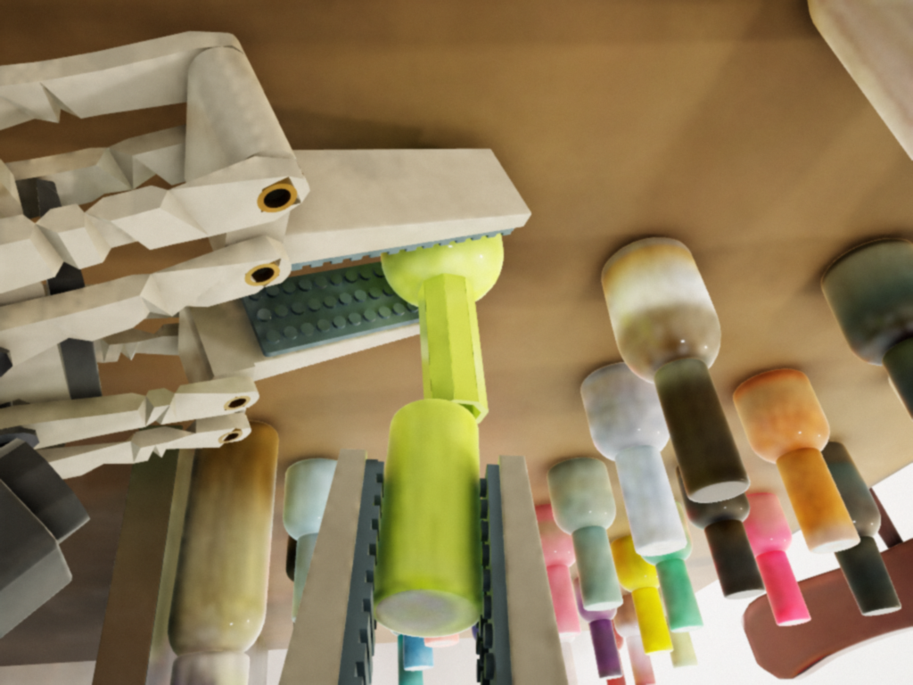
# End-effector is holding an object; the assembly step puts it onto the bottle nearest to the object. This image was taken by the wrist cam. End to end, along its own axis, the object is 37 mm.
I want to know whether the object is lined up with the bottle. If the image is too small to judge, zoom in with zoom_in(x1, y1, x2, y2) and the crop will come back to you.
zoom_in(200, 265, 620, 685)
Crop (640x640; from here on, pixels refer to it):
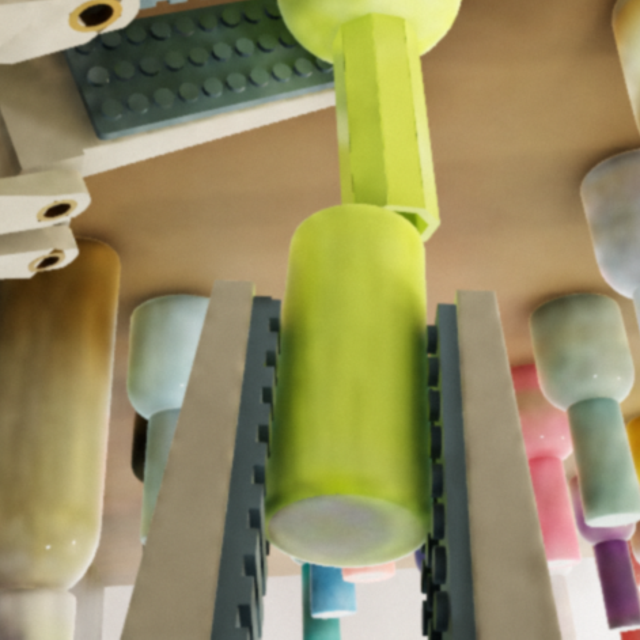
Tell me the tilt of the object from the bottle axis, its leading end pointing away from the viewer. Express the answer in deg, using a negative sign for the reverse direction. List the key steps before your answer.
If it were straight, the object would be seen about 62° from end-on
It's seen about 49° from end-on
Its rear end leans 62 - 49 = 13° toward the viewer, so its leading end points away from the viewer
So: 13
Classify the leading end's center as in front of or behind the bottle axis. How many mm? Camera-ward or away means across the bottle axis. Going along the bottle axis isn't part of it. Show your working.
Leading end at (357, 245), bottle at (391, 228)
Gap along the axis ≈ 5.8 mm
Pushed straight on, it lands at (354, 205)
Its miss has a component of 26.0 px toward the viewer
Scale that way ≈ 3.72 px/mm
Offset = 26.0 / 3.72 = 7.0 mm
So: 7.0 mm in front
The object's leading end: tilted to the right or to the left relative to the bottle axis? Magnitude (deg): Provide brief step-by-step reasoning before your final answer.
Leading end at (357, 245)
30 mm back along its center line: (348, 469)
If it were straight, that would be at (376, 493)
The difference has a component of 23.7 px to the left
At about 9.5 px/mm, that's 23.7 / 9.5 = 2.5 mm
Its rear end leans asin(2.5 / 30) = 5° that way, so its leading end points to the right
So: 5 degrees right
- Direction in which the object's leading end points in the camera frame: [0.01, -0.67, 0.74]
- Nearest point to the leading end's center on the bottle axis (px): (395, 267)
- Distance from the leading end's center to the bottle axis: 8.4 mm
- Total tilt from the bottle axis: 14 degrees
